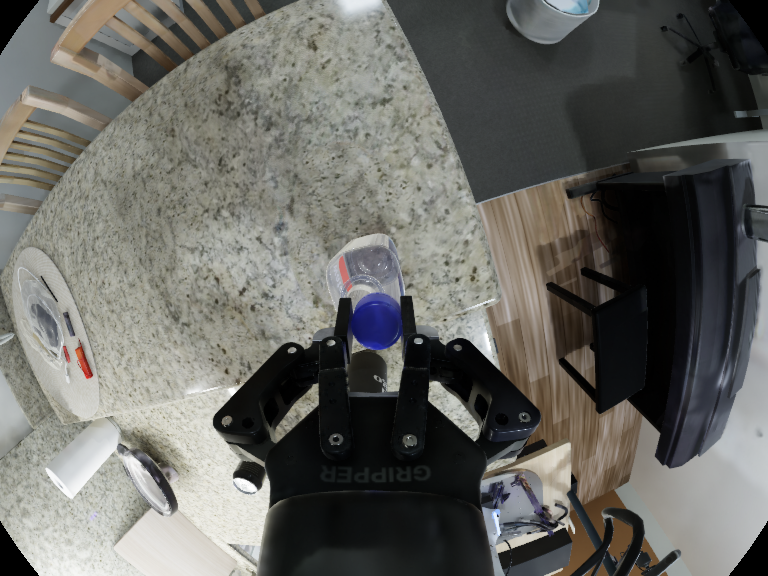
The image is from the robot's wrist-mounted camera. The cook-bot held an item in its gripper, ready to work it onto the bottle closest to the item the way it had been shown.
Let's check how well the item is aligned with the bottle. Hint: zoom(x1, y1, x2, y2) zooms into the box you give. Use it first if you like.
zoom(310, 260, 440, 390)
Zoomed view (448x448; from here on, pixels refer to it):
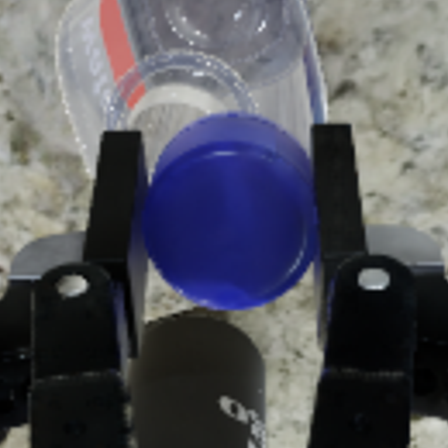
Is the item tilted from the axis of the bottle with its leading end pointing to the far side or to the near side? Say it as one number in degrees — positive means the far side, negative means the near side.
3.6
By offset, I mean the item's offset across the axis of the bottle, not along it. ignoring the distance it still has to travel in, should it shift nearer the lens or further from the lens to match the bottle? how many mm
nearer the lens, 1.6 mm
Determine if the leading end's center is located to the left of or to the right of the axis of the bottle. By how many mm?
12.2 mm right
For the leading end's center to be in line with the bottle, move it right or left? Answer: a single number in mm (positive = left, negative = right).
12.2
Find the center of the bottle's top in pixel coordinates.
[174, 156]
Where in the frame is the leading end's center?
[234, 191]
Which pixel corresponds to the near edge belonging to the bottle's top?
[183, 93]
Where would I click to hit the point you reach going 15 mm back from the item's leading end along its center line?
[232, 216]
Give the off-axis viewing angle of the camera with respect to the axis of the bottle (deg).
18.9
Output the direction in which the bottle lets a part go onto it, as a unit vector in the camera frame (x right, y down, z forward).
[0.01, -0.26, 0.97]
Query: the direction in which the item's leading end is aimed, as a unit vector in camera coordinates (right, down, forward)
[0.00, -0.20, 0.98]
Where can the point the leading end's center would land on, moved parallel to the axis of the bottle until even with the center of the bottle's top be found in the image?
[235, 173]
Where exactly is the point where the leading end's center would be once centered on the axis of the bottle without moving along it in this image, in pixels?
[169, 173]
